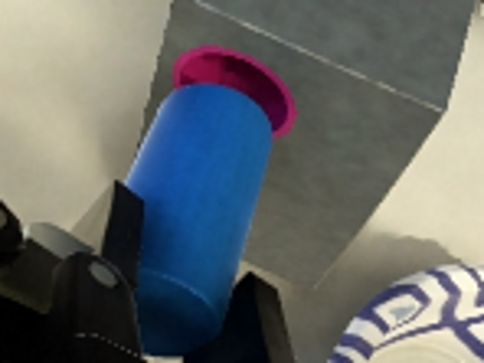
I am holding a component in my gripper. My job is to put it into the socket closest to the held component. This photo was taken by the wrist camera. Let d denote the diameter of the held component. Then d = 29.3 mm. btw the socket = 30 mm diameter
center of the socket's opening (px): (232, 96)
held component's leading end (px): (214, 128)
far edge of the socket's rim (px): (216, 125)
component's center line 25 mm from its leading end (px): (190, 196)
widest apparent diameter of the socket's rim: 116 px
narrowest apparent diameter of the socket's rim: 70 px
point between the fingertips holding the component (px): (166, 273)
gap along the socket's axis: 11.4 mm
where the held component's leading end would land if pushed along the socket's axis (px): (232, 97)
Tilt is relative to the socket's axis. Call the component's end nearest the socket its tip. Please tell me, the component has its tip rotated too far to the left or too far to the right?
Too far to the left.
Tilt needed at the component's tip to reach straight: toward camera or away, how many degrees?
Toward, 14°
